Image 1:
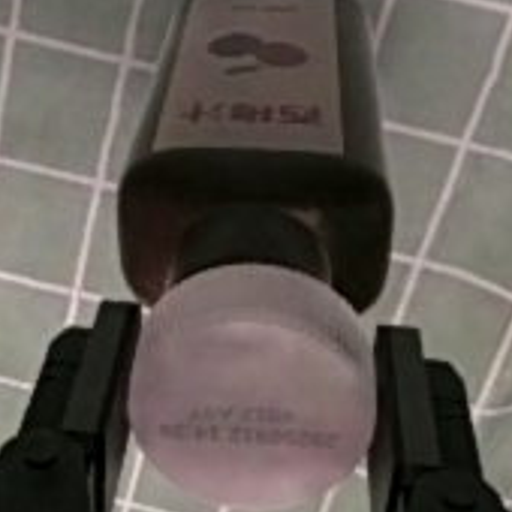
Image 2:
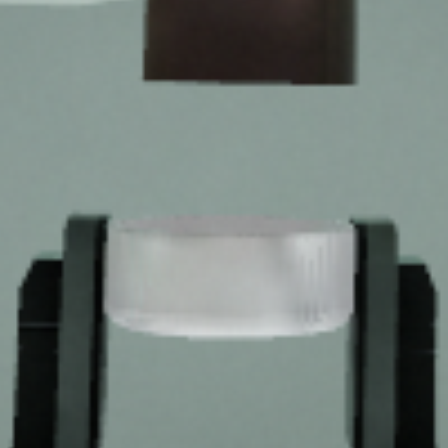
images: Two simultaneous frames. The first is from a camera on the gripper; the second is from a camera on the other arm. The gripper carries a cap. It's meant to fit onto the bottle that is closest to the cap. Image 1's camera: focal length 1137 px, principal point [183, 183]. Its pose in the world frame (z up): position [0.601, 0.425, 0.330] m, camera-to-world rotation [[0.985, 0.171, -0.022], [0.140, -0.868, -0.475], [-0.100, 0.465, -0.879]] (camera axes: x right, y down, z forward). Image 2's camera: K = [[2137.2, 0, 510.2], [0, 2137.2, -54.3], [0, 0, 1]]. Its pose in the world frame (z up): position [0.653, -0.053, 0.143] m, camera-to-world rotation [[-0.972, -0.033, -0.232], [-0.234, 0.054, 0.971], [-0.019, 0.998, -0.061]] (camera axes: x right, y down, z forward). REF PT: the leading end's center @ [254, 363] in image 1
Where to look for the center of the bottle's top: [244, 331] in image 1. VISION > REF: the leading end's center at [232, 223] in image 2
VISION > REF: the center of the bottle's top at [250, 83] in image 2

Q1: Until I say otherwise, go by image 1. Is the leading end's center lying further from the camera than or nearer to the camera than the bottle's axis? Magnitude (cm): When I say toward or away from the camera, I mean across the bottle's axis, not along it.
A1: 1.0 cm nearer

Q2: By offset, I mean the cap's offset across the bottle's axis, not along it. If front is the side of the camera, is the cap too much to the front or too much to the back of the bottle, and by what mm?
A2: Too much to the front, 10 mm.

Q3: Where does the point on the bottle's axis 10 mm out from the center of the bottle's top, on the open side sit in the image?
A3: [242, 362]

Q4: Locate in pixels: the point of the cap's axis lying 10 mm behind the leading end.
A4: [251, 399]

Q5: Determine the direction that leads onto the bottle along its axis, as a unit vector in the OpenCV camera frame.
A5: [0.10, -0.47, 0.88]

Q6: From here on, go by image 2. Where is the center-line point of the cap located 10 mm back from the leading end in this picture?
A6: [230, 284]

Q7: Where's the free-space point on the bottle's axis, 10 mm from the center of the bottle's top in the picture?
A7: [248, 145]

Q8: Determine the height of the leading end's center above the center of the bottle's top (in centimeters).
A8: 2.3

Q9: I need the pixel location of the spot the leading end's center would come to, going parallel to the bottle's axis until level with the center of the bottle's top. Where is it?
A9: [236, 82]

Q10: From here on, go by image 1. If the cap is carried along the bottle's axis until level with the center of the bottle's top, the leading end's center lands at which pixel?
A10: [259, 290]
